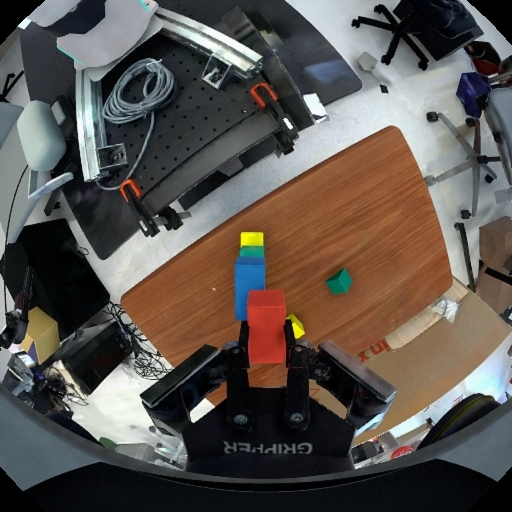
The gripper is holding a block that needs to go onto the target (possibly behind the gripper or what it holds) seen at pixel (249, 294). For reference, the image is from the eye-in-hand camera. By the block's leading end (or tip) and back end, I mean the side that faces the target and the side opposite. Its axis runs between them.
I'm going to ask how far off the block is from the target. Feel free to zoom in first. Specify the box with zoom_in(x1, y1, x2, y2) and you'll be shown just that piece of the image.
zoom_in(190, 240, 320, 370)
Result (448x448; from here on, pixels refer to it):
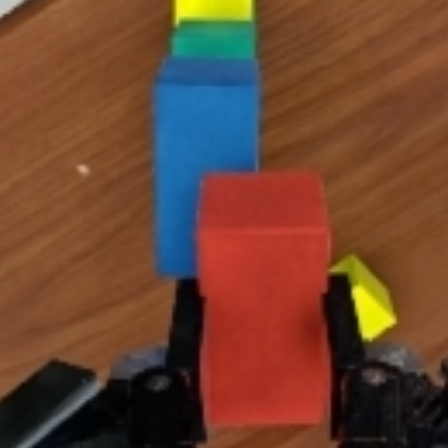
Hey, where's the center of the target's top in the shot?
[205, 187]
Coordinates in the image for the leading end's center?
[262, 269]
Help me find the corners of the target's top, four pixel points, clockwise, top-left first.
[152, 82], [260, 85], [253, 281], [155, 277]
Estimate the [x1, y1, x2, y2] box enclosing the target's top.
[152, 82, 260, 281]
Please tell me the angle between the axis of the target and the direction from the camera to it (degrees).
25
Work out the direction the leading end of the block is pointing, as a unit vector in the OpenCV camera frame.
[0.03, -0.32, 0.95]
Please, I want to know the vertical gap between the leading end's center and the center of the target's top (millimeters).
18
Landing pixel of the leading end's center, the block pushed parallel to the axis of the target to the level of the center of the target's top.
[261, 238]
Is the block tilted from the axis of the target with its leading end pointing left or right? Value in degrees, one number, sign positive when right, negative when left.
0
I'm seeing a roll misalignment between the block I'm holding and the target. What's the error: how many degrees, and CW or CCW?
3° CCW
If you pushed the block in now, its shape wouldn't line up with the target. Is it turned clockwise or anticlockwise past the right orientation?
It's turned anticlockwise past it.
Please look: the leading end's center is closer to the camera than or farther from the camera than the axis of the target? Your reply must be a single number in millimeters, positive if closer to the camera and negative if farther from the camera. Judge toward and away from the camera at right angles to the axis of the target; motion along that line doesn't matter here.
-16
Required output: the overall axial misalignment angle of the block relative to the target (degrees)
3
